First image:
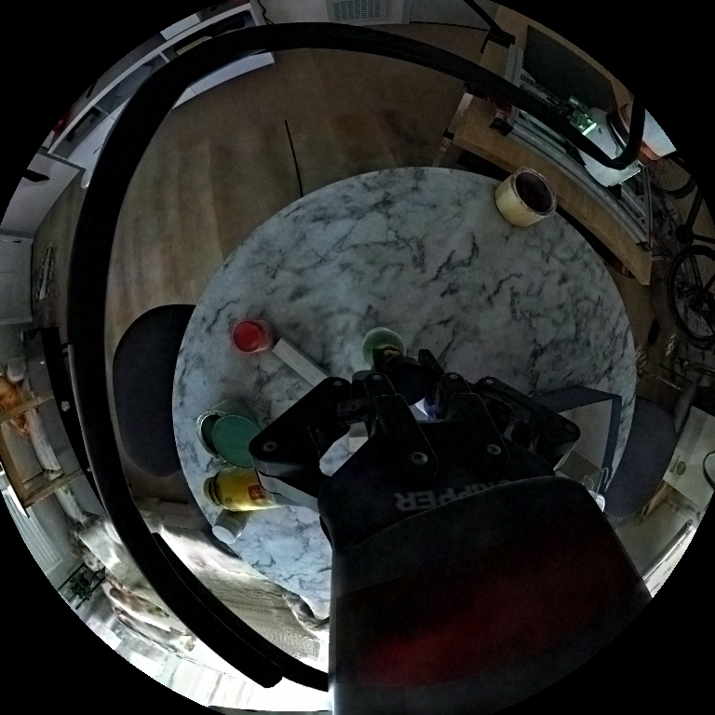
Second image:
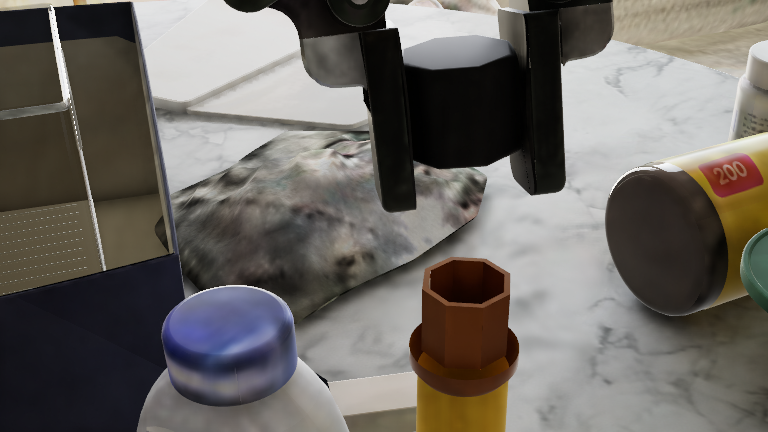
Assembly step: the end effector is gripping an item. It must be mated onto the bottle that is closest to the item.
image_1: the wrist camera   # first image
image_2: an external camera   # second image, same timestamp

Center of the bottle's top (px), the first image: (391, 366)
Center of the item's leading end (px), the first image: (400, 374)
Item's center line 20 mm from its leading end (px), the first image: (407, 385)
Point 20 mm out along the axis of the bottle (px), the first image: (394, 371)
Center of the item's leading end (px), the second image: (462, 147)
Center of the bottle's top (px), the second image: (466, 281)
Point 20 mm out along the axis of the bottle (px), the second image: (469, 208)
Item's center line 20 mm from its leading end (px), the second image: (456, 58)
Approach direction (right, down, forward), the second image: [0.01, 0.86, 0.51]
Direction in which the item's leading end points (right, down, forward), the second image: [0.10, 0.89, 0.44]
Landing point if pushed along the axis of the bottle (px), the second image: (457, 285)
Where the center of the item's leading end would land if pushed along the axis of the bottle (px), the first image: (394, 364)
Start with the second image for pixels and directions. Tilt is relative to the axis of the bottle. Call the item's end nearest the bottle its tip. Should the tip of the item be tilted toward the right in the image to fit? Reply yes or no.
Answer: no
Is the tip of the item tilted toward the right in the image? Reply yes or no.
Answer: yes
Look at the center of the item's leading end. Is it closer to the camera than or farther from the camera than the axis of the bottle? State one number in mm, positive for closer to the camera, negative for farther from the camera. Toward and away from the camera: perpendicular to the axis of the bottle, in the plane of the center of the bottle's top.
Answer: 2.0
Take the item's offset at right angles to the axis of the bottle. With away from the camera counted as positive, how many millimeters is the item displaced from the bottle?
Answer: -2.0 mm
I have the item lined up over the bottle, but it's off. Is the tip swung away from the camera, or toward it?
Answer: Toward the camera.
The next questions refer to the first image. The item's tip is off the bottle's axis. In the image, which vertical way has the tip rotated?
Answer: Up
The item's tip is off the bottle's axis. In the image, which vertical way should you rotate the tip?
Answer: Down
